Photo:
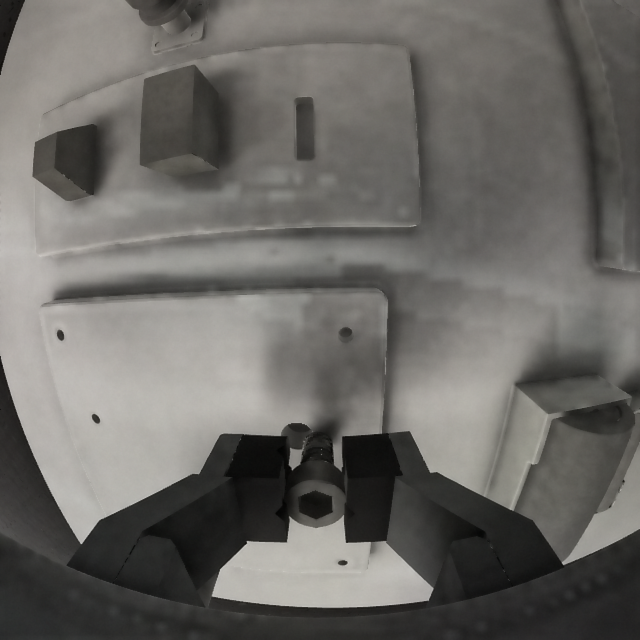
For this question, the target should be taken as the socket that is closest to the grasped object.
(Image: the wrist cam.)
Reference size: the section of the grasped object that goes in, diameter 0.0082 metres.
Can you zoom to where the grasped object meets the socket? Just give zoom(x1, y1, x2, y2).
zoom(260, 370, 430, 540)
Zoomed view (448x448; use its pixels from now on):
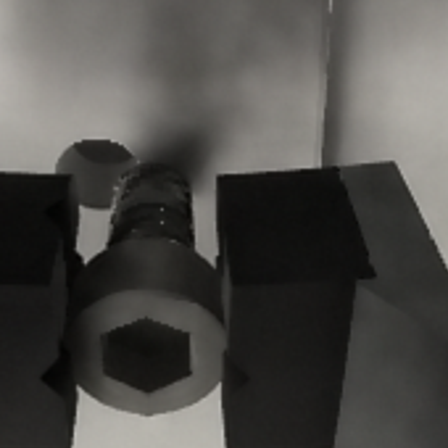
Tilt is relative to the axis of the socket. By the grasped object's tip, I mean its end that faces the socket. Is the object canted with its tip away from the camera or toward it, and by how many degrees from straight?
Tip away from the camera, 8.5°
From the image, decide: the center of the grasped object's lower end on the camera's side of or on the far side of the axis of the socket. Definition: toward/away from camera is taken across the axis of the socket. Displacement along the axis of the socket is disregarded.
far side
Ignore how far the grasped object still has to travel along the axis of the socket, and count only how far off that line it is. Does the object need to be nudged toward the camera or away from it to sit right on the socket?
Toward it
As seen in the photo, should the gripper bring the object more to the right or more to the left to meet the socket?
It should bring it more to the left.
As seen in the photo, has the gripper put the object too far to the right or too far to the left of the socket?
It has put it too far to the right.
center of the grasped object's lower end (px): [152, 194]
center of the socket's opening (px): [98, 175]
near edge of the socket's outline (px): [102, 140]
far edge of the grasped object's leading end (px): [148, 228]
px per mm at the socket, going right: 9.5
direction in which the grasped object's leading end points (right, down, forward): [0.01, -0.09, 1.00]
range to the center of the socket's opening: 9.3 cm
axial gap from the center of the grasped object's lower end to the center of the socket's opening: 0.8 mm
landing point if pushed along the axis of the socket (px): [153, 190]
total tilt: 8.5°
